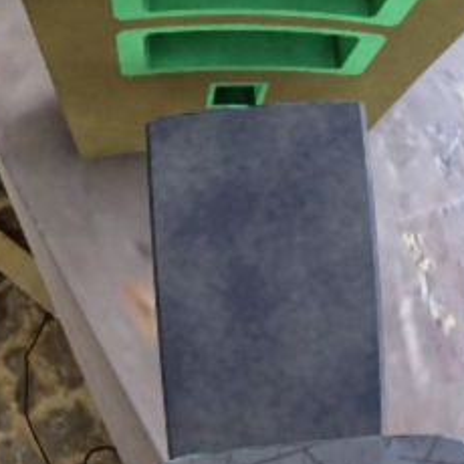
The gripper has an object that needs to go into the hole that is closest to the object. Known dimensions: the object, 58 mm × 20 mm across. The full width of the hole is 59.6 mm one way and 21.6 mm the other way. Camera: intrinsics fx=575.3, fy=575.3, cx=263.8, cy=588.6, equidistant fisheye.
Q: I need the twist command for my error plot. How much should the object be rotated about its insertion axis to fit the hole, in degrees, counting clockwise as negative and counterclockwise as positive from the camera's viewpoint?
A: -13.8°
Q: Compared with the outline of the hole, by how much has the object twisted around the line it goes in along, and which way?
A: Anticlockwise, 13.8°.
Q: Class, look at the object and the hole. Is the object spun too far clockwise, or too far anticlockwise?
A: anticlockwise
